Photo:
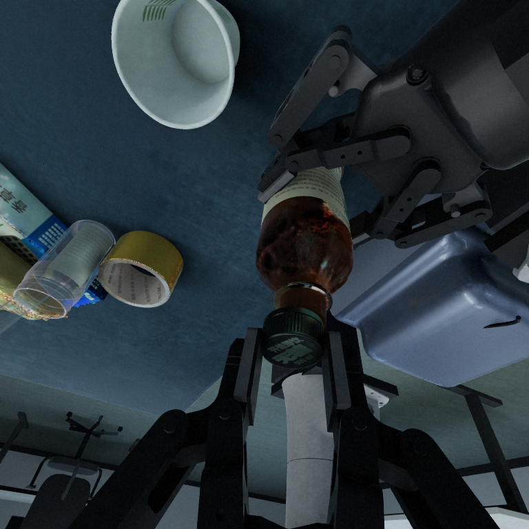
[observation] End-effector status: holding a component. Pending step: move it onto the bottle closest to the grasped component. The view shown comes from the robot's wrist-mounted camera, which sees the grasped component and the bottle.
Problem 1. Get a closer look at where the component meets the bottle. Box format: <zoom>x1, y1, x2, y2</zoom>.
<zoom>230, 260, 360, 390</zoom>
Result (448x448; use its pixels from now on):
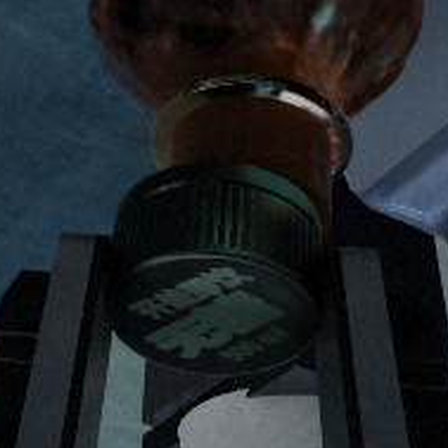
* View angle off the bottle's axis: 55°
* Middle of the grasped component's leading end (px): x=216, y=229

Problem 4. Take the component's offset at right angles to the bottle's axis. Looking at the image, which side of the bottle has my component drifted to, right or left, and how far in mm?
Left, 4.7 mm

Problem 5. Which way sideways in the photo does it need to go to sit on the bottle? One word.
right

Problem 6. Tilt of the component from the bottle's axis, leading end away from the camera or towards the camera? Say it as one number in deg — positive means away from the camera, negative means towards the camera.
4

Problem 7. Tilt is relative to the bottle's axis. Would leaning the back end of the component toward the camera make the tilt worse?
Yes
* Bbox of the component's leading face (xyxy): [114, 159, 321, 290]
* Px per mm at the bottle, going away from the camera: 3.8
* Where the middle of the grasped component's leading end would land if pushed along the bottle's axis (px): x=217, y=211
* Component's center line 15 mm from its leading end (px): x=214, y=316
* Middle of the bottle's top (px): x=248, y=220

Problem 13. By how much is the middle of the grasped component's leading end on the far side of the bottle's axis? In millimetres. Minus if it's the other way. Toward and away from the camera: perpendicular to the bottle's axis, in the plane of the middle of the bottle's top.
-2.1
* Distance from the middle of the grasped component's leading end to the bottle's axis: 5.1 mm
